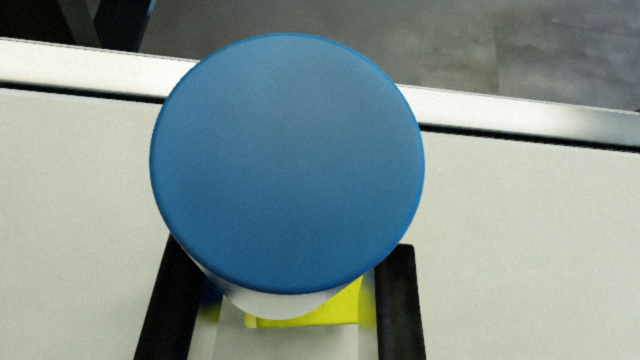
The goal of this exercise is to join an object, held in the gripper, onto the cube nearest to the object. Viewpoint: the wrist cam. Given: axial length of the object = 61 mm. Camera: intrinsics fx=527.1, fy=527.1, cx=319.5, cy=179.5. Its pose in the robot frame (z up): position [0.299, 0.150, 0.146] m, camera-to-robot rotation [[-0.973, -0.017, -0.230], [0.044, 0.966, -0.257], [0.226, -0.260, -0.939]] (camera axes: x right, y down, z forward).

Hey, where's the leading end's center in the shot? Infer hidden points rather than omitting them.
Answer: (279, 248)
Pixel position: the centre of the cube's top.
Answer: (316, 262)
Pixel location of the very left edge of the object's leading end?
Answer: (208, 247)
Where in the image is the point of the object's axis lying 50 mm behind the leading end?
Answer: (291, 183)
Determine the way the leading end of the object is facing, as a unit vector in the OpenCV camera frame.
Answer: [-0.10, 0.29, 0.95]
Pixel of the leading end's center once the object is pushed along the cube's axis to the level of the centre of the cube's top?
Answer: (276, 251)
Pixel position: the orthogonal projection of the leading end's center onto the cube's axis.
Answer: (321, 259)
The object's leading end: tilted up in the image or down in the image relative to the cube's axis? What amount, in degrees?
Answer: Down, 1.3°
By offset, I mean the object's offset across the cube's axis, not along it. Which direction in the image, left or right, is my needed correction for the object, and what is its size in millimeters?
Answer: Right, 9 mm
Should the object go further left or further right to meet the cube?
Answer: right
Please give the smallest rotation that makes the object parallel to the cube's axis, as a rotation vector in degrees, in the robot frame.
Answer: [-2, -7, 0]
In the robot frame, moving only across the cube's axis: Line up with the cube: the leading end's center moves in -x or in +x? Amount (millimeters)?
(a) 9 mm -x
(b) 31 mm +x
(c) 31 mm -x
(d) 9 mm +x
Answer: a
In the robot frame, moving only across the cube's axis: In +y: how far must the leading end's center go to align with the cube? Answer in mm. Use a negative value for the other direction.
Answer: +3
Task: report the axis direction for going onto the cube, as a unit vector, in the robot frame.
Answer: [0.00, 0.00, -1.00]
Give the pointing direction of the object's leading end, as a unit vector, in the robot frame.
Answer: [-0.12, 0.03, -0.99]
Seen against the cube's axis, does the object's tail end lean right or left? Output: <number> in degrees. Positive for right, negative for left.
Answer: -7.1
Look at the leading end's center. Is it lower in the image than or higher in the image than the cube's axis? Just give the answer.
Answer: Higher
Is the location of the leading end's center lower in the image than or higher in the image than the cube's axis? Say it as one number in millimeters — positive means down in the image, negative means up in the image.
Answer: -2
